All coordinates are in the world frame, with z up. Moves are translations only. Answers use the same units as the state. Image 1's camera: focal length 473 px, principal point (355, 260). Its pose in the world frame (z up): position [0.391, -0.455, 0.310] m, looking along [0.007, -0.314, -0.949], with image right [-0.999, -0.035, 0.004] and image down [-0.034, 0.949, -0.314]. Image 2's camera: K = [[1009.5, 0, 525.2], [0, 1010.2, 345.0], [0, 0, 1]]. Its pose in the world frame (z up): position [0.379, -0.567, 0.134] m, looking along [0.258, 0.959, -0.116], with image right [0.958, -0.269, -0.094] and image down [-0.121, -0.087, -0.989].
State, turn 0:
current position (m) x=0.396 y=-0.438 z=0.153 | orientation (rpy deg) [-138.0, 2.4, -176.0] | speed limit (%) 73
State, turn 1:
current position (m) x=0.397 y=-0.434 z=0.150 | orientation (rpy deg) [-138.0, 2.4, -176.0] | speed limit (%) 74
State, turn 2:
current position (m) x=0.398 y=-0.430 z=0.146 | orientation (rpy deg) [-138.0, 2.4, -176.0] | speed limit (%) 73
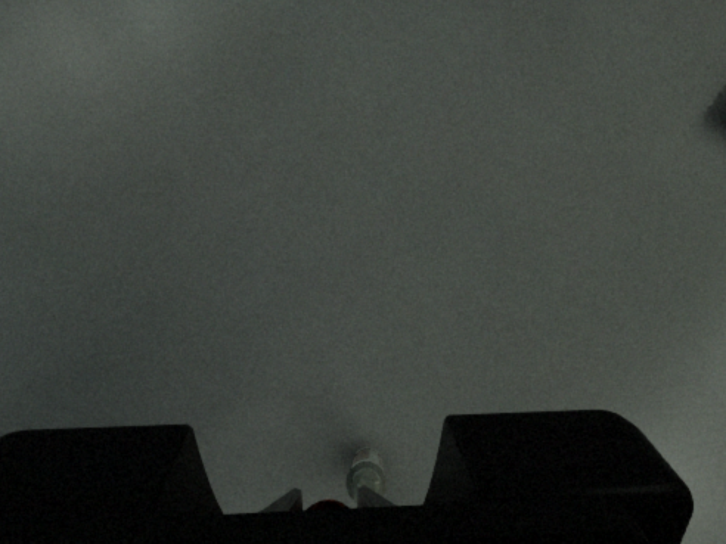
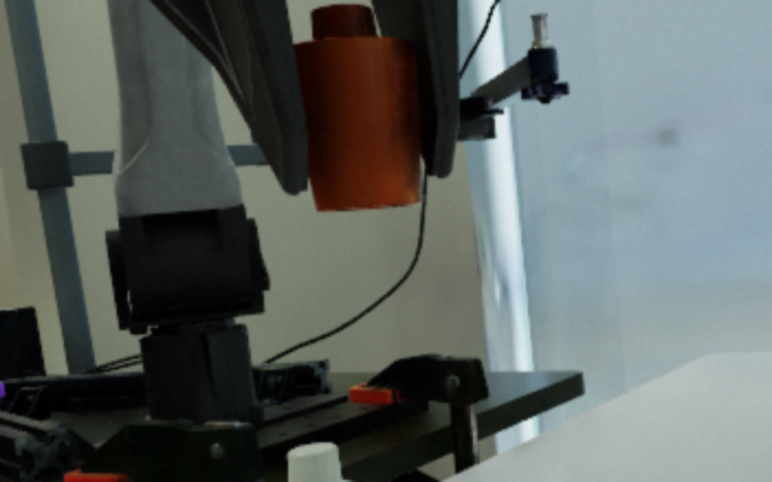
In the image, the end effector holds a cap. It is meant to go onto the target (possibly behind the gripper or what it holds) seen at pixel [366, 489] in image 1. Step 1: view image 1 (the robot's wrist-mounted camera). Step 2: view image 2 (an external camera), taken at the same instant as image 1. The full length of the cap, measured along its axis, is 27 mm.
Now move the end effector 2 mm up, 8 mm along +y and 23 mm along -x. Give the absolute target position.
x=0.375 y=-0.422 z=0.148
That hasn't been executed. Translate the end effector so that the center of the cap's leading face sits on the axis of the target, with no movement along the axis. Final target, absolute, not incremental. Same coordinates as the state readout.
x=0.386 y=-0.436 z=0.146
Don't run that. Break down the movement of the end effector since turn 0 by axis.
x=0.002 y=0.008 z=-0.007
